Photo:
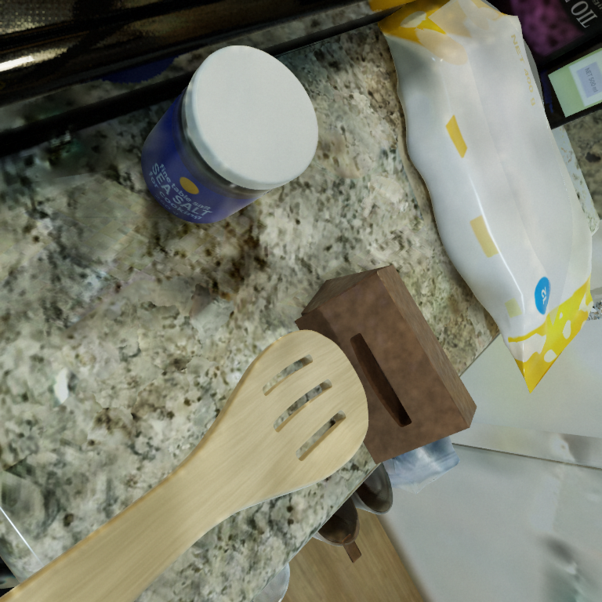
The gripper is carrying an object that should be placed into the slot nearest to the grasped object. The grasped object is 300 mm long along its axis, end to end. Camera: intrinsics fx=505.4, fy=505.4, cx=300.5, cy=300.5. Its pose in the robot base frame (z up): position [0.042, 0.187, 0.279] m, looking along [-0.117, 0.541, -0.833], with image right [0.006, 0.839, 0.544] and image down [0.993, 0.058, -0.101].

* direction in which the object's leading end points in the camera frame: [0.46, -0.21, 0.86]

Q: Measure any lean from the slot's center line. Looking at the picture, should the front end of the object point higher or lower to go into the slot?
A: lower
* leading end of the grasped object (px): [349, 368]
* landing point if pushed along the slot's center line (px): [368, 352]

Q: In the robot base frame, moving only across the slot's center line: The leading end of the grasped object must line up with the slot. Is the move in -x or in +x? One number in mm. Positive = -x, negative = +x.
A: -15.7

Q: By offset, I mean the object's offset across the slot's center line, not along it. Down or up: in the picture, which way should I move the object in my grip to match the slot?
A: down

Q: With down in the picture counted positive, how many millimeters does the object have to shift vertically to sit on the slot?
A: 15.6 mm

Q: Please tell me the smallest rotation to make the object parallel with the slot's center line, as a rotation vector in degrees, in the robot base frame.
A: [-2, -2, -2]

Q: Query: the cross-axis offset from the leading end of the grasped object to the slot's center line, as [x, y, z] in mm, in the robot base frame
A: [15.7, 5.5, 0.8]

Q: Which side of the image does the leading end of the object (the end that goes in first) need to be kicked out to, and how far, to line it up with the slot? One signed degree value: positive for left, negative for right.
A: 2°

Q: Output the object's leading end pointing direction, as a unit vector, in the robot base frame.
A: [-0.31, 0.84, -0.44]
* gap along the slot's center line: 31.0 mm
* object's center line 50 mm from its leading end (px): [302, 409]
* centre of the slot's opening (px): [378, 381]
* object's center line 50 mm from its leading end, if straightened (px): [306, 404]
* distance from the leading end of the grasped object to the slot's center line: 16.6 mm
